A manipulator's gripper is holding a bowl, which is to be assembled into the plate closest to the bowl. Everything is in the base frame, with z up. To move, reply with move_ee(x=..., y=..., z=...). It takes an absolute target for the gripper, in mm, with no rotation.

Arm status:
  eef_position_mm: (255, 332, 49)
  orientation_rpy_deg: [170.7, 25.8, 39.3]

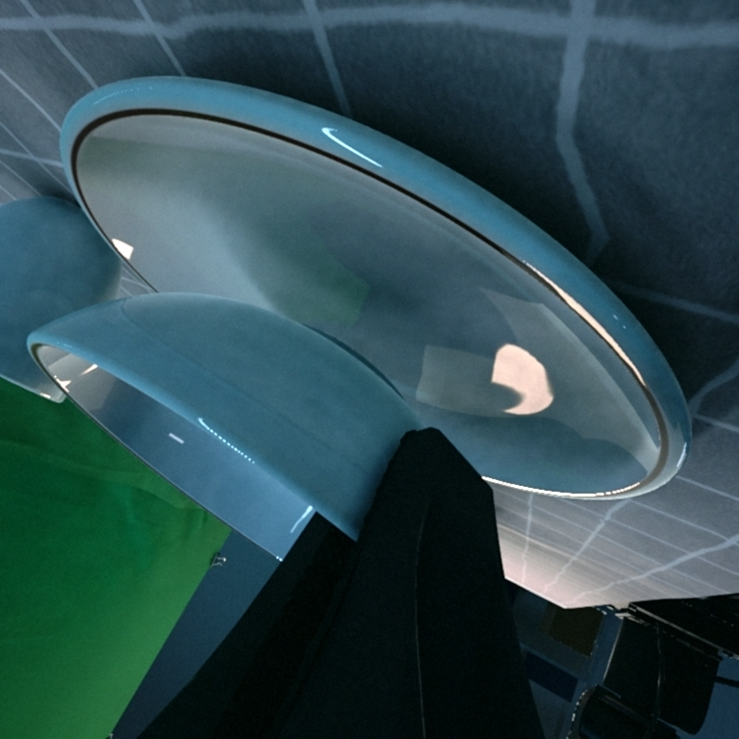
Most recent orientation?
[170.7, 25.8, 39.3]
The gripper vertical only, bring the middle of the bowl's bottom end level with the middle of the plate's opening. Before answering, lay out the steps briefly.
Now at (255, 332, 49)
Move by (0, 0, -9)
x: 255 + 0 = 255
y: 332 + 0 = 332
z: 49 - 9 = 40
Answer: move_ee(x=255, y=332, z=40)
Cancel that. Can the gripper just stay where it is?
move_ee(x=255, y=332, z=49)
